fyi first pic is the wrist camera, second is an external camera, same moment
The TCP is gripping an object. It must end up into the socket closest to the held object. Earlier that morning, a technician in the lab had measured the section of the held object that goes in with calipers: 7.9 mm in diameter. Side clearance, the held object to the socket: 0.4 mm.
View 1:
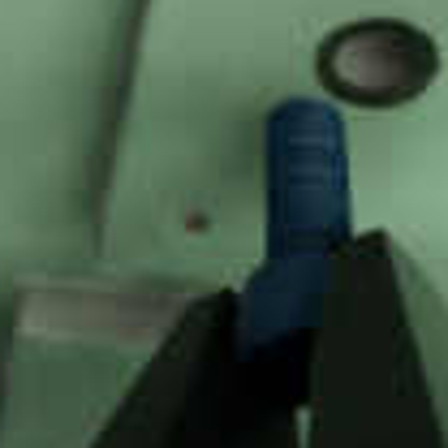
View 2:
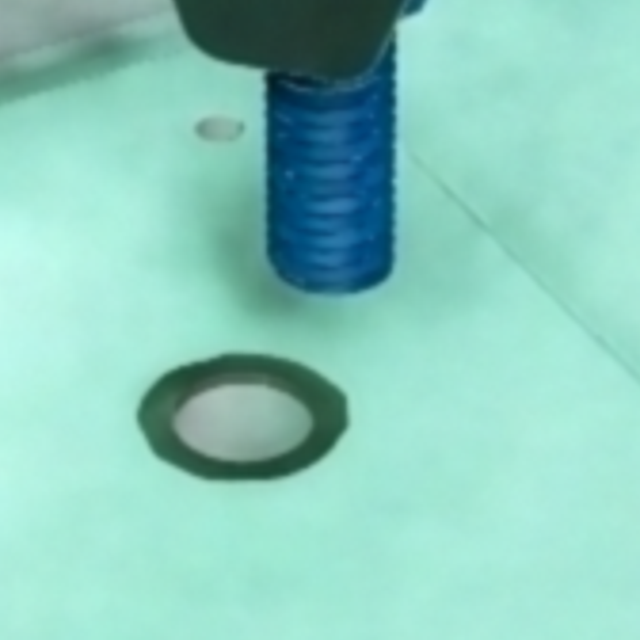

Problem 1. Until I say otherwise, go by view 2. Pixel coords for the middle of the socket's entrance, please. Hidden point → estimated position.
[243, 416]

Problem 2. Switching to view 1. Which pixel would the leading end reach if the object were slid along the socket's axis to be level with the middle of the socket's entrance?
[302, 67]

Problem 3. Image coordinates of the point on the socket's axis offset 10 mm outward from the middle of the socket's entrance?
[384, 135]

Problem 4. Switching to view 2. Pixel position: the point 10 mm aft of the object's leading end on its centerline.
[330, 124]

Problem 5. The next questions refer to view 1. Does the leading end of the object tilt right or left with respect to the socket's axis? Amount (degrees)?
0°

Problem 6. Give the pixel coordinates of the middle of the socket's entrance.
[376, 64]

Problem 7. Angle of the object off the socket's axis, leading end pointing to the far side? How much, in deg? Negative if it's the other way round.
-1

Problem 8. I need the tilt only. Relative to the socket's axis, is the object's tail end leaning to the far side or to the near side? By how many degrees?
1° to the far side

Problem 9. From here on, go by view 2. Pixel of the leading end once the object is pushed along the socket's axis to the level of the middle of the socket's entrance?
[329, 363]

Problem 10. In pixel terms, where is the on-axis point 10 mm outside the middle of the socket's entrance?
[241, 286]

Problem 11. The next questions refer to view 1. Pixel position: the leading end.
[305, 124]

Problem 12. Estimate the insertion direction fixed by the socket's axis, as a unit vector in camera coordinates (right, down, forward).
[-0.02, -0.68, 0.73]

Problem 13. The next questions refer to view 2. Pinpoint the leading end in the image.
[330, 259]

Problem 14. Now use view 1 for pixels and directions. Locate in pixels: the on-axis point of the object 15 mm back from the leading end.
[309, 246]

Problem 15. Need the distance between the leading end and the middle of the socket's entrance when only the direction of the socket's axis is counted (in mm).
8.1

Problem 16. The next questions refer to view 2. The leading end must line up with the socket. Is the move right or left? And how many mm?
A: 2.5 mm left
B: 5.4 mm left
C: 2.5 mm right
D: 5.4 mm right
B

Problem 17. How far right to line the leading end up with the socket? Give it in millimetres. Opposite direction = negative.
-5.4
